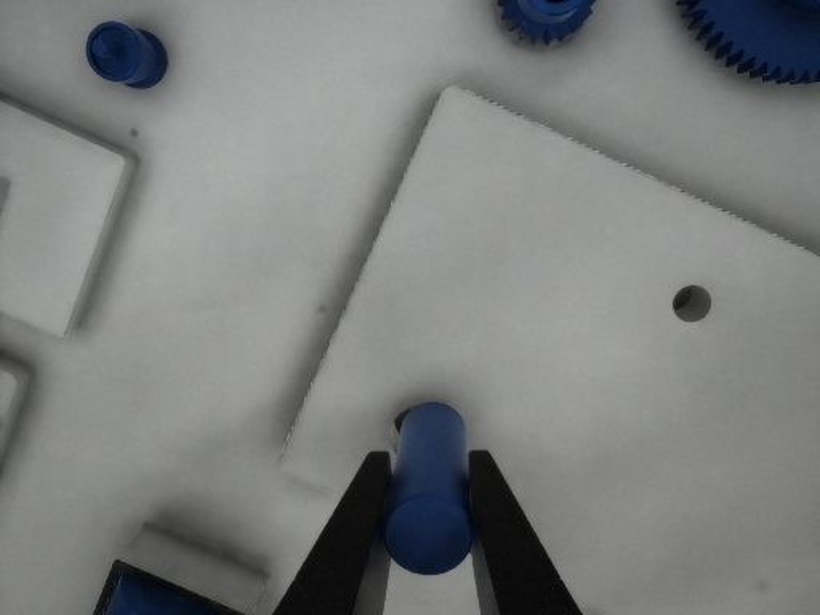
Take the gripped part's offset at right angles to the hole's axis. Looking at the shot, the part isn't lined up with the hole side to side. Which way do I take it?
Left
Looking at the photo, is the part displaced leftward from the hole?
No
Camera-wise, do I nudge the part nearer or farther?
farther
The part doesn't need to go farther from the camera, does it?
Yes, it does.
